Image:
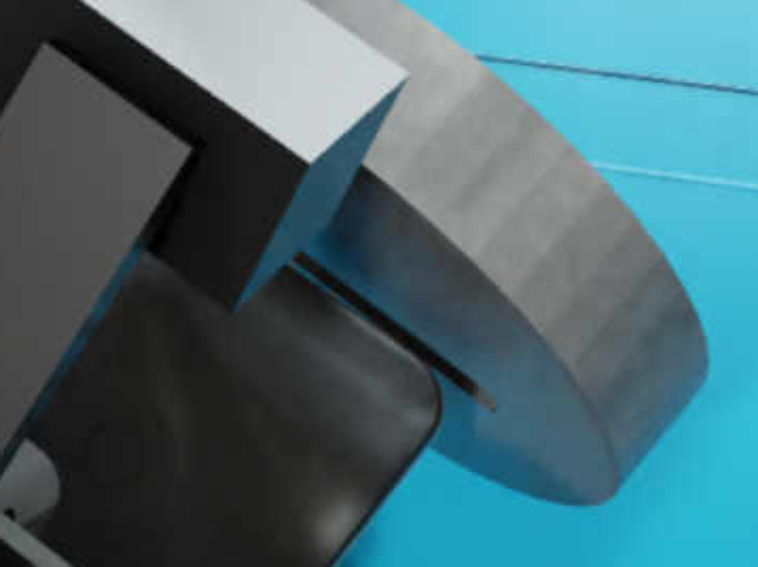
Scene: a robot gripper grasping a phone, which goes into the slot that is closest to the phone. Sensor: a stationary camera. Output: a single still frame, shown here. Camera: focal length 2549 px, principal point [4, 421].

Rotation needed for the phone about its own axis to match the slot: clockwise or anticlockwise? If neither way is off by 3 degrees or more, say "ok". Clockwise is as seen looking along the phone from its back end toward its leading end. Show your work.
Across its leading end, its midline runs from [116, 143] to [443, 377]
Matched to the slot, that would run from [116, 143] to [444, 376]
So it's rolled about 0°
Answer: ok
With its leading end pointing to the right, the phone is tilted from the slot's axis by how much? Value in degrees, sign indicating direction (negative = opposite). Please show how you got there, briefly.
Leading end at [277, 257]
50 mm back along its center line: [87, 498]
If it were straight, that would be at [78, 491]
The difference has a component of 11.0 px to the right
At about 6.27 px/mm, that's 11.0 / 6.27 = 1.8 mm
Its back end leans asin(1.8 / 50) = 2° that way, so its leading end points to the left
Answer: -2
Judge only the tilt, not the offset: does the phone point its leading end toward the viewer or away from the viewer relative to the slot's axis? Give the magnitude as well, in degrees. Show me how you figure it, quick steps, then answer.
If it were straight, the phone would be seen about 76° from end-on
It's seen about 77° from end-on
Its back end leans 77 - 76 = 1° away from the viewer, so its leading end points toward the viewer
Answer: 1 degree toward
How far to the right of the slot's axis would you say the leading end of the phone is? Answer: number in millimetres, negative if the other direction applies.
-5.5
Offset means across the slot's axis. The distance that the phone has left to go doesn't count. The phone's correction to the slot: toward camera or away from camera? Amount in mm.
Away from camera, 11.1 mm.
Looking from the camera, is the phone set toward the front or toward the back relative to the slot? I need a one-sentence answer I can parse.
It is set toward the front.
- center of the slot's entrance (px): [313, 267]
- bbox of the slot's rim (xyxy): [135, 124, 499, 414]
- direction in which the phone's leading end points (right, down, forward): [0.62, -0.78, 0.11]
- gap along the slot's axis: 5.4 mm
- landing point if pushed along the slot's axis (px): [298, 233]
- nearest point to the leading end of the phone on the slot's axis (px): [292, 292]
